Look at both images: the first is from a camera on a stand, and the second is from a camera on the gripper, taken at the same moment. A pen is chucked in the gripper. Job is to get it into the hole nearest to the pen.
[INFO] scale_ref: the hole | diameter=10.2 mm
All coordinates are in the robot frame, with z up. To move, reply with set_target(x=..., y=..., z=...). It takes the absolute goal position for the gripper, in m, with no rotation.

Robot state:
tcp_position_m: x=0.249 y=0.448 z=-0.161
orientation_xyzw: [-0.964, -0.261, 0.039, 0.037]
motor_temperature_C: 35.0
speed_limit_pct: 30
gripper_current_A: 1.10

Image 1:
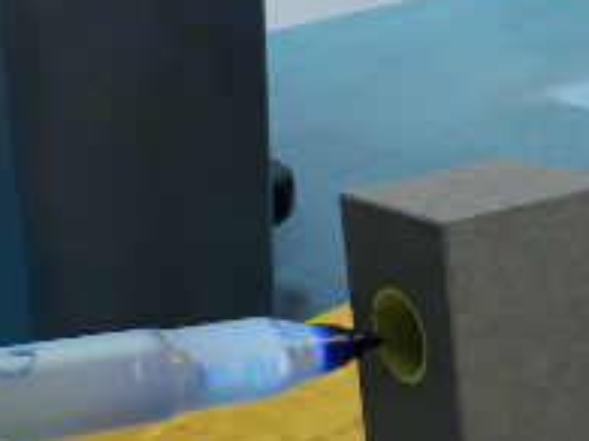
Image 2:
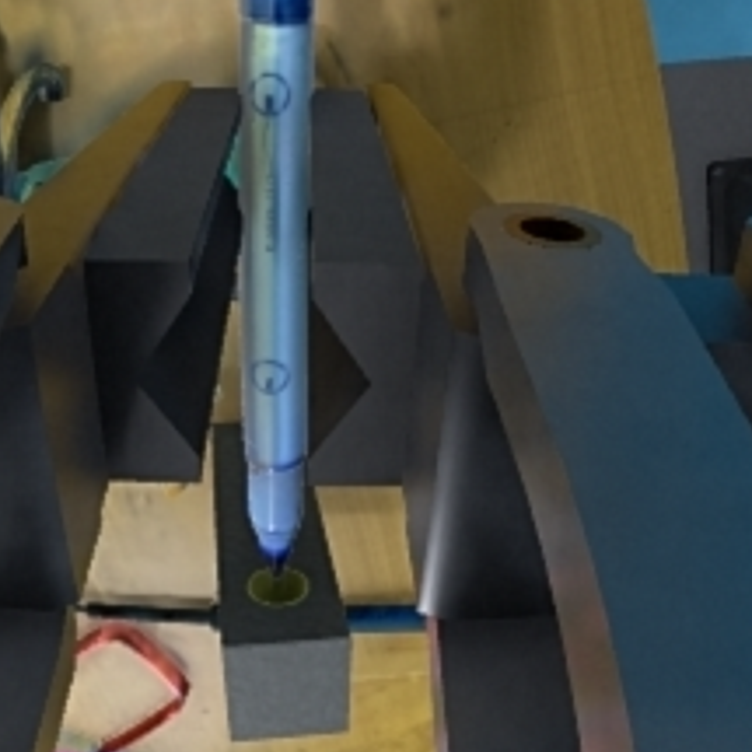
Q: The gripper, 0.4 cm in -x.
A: set_target(x=0.245, y=0.448, z=-0.161)
